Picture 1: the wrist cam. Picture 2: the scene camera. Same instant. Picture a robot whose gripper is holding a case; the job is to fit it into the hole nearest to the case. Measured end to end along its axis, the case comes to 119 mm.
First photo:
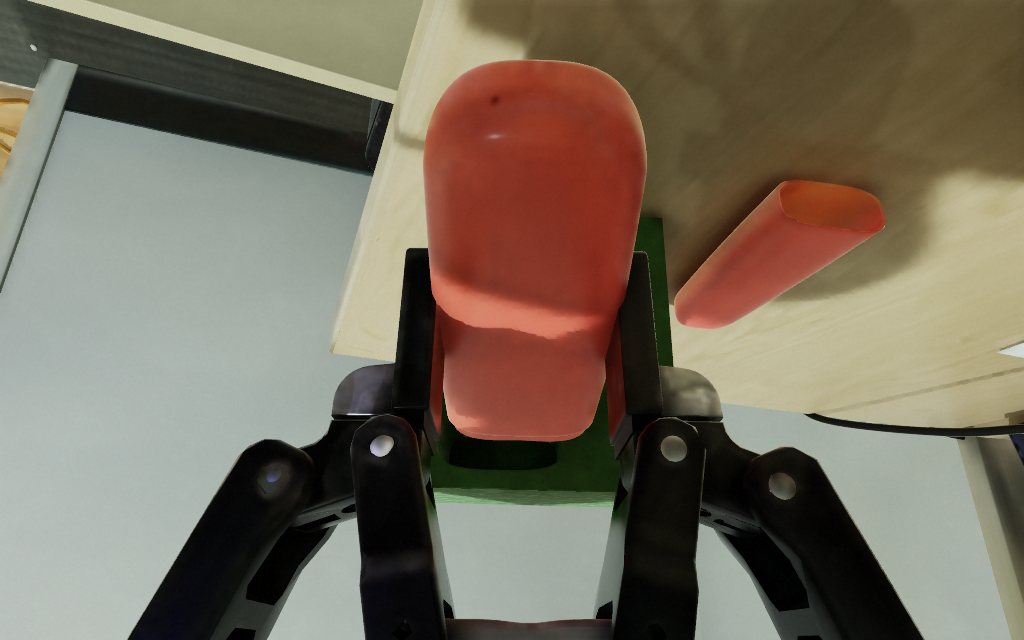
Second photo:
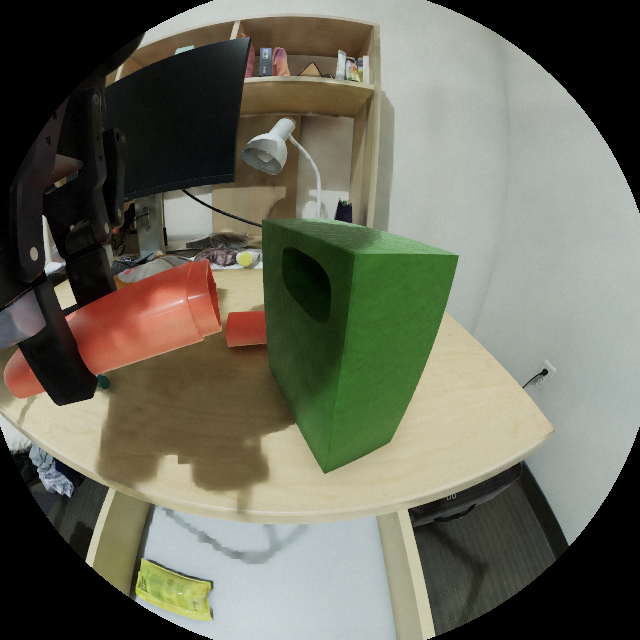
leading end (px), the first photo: (520, 413)
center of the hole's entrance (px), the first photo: (500, 439)
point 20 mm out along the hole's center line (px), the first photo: (498, 426)
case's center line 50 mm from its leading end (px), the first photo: (525, 327)
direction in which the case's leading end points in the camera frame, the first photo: [-0.01, 0.53, 0.85]
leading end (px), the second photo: (213, 289)
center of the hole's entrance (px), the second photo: (300, 279)
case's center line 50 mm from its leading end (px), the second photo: (99, 331)
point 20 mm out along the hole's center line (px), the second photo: (244, 287)
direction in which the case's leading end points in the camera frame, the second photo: [0.90, -0.30, 0.32]
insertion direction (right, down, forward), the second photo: [0.89, -0.17, 0.41]
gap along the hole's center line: 30.3 mm
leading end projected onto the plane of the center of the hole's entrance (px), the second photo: (293, 278)
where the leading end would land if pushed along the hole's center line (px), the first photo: (520, 435)
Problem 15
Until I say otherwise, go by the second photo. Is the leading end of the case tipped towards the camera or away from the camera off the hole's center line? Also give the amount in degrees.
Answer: towards, 4°
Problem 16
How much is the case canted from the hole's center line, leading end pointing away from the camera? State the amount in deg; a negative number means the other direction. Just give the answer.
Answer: -4
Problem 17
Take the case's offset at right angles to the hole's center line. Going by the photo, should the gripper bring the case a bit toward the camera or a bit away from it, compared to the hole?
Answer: A bit toward the camera, 7.1 mm.
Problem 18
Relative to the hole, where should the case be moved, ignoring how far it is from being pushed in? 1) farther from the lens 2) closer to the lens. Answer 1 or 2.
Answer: 2
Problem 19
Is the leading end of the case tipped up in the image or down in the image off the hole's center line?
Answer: up
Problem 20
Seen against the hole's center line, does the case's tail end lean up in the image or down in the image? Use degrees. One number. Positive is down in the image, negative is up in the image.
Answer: +8
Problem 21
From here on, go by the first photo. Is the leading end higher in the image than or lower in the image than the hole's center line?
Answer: higher
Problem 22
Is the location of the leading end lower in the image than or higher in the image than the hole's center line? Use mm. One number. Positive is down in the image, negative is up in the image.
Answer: -1.5
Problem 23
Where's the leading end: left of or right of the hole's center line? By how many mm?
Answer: right, 7.0 mm
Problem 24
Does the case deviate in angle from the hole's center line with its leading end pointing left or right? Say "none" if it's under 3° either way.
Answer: none
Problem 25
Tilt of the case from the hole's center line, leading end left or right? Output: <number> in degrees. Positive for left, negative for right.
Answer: +1
